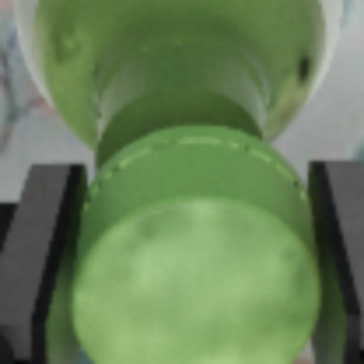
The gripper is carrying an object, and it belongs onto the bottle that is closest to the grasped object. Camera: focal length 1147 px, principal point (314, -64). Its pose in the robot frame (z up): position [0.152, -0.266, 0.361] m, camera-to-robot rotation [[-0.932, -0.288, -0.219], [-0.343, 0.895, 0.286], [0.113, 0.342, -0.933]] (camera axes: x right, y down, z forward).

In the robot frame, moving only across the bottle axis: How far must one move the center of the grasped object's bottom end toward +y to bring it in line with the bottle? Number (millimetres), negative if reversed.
+2.6
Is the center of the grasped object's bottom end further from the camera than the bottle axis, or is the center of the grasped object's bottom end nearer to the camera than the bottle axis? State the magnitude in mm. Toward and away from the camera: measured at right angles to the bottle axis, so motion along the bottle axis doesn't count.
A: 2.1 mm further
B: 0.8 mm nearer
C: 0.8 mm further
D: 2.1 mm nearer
D
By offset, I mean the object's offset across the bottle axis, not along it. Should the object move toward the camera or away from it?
away
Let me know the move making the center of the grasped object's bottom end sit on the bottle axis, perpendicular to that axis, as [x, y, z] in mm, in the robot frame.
[1.1, 2.6, 0.0]
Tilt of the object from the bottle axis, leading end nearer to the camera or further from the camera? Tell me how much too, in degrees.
0.0 degrees
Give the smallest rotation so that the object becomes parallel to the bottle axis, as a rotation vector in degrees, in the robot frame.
[0, -1, 0]
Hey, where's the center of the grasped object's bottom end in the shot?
(196, 226)
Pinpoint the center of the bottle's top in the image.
(182, 163)
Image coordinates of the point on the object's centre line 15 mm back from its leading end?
(197, 298)
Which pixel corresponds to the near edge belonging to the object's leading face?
(195, 123)
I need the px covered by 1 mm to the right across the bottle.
6.8
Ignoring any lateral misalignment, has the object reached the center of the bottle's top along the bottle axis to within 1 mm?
No
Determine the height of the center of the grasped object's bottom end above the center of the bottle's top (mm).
19.4 mm
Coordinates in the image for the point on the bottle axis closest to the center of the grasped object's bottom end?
(182, 240)
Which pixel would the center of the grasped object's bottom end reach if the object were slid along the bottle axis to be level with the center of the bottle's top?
(194, 150)
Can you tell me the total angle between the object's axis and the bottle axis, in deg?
0.8 degrees
